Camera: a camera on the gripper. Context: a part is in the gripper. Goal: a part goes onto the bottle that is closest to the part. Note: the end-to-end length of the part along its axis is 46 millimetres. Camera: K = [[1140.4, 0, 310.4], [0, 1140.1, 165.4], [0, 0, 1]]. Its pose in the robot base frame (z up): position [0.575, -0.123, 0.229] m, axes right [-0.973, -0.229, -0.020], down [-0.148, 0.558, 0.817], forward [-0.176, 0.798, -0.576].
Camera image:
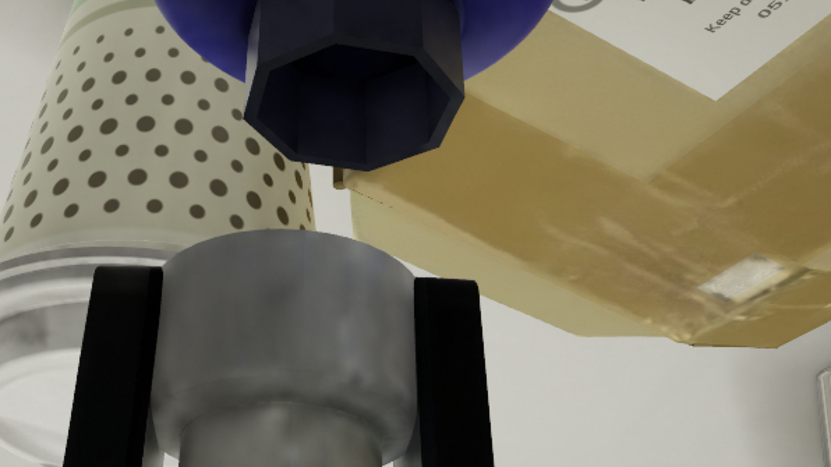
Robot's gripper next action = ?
Shift the part 6.6 mm right and 12.8 mm closer to the camera. Then slide it straight on.

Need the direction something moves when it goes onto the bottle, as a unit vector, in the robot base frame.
[0.00, 0.00, -1.00]

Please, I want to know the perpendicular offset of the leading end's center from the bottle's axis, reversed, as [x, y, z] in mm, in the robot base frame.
[-3.5, -14.0, 0.0]

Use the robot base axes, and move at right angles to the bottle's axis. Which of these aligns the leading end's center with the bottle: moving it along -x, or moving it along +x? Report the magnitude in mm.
3.5 mm -x

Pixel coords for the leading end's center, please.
[286, 298]

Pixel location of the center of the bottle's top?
[352, 108]

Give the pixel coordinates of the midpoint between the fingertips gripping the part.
[285, 306]

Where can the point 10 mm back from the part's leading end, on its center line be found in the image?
[283, 385]

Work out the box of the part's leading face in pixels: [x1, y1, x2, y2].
[150, 225, 422, 358]

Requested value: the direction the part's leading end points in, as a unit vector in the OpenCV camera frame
[0.02, -0.81, 0.58]

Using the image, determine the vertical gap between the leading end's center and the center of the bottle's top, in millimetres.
15.8

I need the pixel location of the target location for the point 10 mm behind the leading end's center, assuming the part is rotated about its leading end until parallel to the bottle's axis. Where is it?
[283, 385]

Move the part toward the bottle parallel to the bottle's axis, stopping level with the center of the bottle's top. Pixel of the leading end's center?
[291, 176]
